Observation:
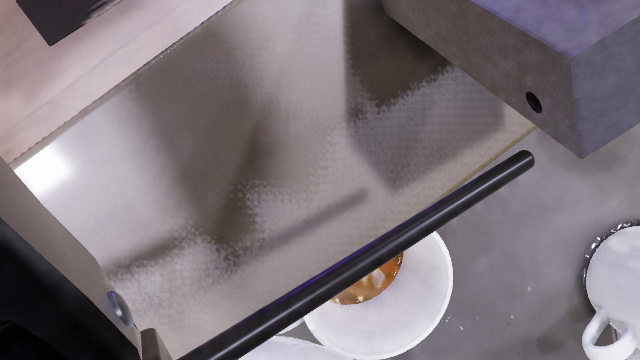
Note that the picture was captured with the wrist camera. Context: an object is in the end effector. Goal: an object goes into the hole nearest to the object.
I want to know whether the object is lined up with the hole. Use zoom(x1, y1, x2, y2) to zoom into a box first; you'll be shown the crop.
zoom(380, 0, 640, 260)
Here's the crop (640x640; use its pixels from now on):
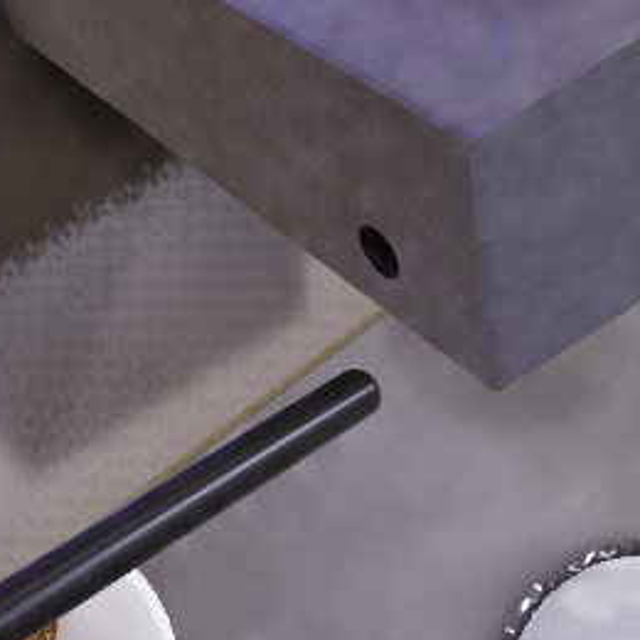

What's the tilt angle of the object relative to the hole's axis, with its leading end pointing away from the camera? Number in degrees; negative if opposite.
15

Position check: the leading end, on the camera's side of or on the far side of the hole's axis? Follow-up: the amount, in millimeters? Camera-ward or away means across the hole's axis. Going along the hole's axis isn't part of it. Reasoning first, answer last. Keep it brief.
Leading end at (367, 387), hole at (378, 252)
Gap along the axis ≈ 8.1 mm
Pushed straight in, it lands at (442, 340)
Its miss has a component of 3.6 px towards the camera
Scale that way ≈ 4.65 px/mm
Offset = 3.6 / 4.65 = 0.8 mm
Answer: Camera's side, 0.8 mm

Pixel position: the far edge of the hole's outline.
(368, 260)

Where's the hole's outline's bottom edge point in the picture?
(396, 278)

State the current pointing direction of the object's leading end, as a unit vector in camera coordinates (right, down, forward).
[0.82, -0.46, 0.32]

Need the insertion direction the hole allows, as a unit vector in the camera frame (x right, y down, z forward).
[0.85, -0.52, 0.06]

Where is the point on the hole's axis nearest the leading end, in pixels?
(304, 298)
